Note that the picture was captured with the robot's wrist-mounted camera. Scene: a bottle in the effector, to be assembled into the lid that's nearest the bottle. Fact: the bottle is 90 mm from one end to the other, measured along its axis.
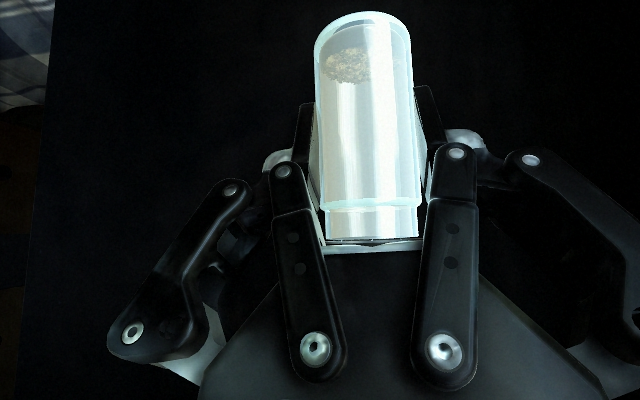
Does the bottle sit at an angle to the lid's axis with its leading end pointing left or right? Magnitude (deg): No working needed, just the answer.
0 degrees
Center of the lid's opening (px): x=375, y=240
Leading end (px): x=371, y=237
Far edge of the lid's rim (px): x=375, y=239
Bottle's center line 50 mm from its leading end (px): x=364, y=123
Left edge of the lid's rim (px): x=327, y=241
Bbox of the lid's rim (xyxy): [327, 238, 426, 242]
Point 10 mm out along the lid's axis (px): x=374, y=216
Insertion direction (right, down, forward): [0.04, 0.99, -0.12]
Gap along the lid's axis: 1 mm
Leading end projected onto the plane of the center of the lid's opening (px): x=371, y=240
